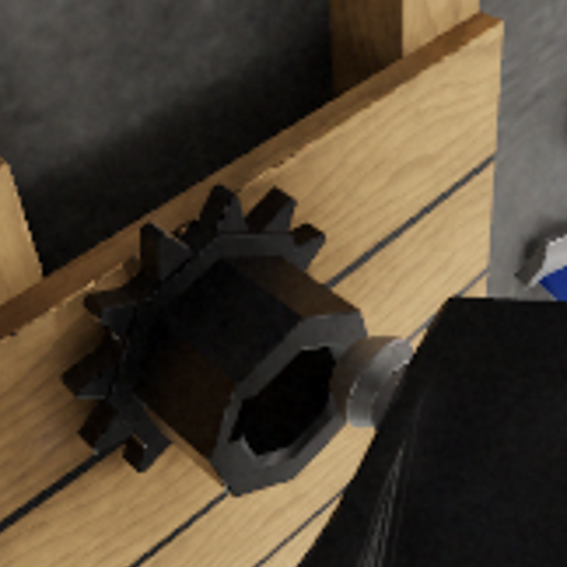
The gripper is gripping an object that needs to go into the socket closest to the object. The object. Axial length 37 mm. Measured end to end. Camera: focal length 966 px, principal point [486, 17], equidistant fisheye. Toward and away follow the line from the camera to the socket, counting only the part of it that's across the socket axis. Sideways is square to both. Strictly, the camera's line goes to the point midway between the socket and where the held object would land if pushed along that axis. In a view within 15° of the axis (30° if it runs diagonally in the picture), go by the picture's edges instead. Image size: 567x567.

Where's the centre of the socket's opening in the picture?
[290, 408]
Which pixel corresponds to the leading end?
[353, 366]
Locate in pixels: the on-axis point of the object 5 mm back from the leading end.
[376, 381]
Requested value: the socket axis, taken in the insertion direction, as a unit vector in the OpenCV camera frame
[-0.80, -0.34, 0.50]
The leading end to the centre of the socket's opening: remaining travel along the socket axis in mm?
6.3 mm
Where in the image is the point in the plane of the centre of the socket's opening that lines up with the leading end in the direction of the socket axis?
[324, 346]
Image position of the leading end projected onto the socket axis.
[318, 428]
